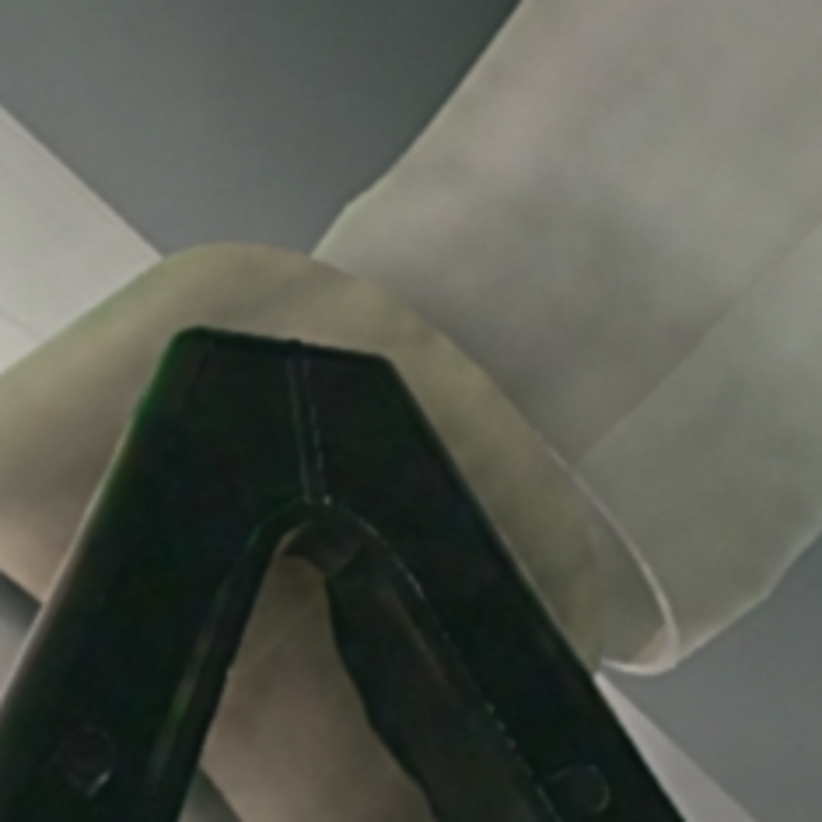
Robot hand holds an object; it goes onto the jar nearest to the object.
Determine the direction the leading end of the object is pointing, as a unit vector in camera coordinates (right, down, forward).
[0.64, -0.57, 0.51]

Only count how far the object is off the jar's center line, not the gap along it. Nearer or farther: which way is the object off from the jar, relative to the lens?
Nearer

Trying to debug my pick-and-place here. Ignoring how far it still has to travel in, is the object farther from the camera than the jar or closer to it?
Closer

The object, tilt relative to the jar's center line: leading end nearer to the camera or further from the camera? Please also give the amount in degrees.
Further, 23°

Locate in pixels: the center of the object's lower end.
(327, 516)

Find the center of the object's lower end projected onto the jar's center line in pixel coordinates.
(372, 577)

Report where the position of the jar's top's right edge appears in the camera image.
(657, 677)

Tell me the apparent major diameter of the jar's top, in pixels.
544 px

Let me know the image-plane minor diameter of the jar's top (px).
156 px

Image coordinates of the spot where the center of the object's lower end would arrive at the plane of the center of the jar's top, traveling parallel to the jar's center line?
(420, 423)

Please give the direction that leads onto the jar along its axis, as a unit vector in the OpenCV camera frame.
[0.71, -0.69, 0.14]

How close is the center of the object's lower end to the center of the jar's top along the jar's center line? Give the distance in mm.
11.3 mm

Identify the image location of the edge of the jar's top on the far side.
(412, 527)

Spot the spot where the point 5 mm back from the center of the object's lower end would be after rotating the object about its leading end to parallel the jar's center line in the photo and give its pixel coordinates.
(285, 558)

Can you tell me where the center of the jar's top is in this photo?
(460, 487)

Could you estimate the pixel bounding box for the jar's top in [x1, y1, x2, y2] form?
[270, 288, 678, 676]

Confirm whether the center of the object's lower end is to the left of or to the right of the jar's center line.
Left

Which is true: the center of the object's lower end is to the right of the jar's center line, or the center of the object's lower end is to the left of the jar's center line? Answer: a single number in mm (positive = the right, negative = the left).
-6.3
